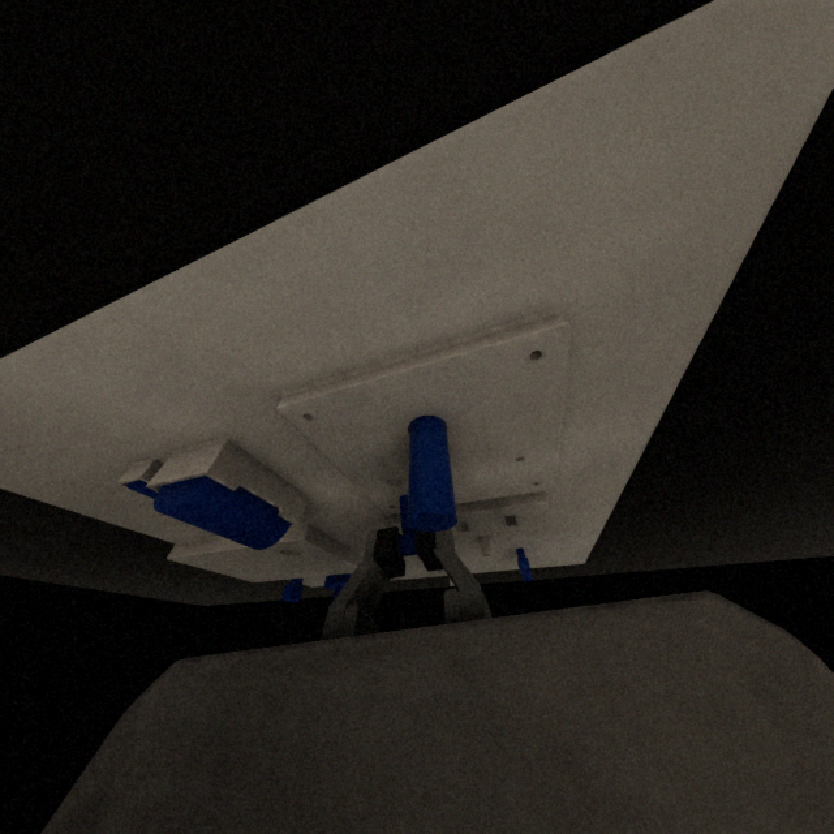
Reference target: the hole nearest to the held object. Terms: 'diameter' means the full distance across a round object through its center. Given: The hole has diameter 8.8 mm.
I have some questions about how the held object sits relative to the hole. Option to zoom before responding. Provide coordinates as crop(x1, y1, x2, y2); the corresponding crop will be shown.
crop(340, 450, 480, 590)
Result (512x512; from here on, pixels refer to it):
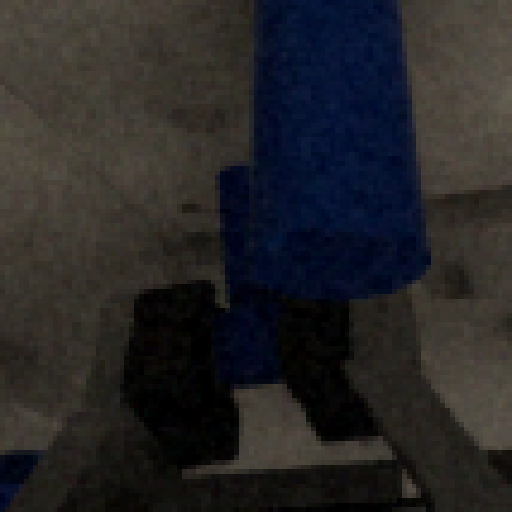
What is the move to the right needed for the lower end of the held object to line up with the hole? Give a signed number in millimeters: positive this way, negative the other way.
-7.5
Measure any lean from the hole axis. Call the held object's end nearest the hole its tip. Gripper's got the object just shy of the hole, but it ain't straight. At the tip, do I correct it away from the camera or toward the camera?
Away
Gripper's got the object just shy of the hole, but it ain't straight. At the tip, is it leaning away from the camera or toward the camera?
Toward
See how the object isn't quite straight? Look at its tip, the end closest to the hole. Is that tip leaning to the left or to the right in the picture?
Left
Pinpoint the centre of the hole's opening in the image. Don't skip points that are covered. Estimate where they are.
(197,119)
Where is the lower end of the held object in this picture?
(243,173)
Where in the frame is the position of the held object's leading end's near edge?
(245,163)
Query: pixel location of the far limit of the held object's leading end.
(242,183)
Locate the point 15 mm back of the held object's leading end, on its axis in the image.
(253,276)
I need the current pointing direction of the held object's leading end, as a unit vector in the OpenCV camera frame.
[-0.12, -0.79, 0.61]
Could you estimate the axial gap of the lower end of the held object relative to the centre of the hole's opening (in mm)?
7.9
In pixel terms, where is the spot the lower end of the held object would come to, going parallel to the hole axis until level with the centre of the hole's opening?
(244,126)
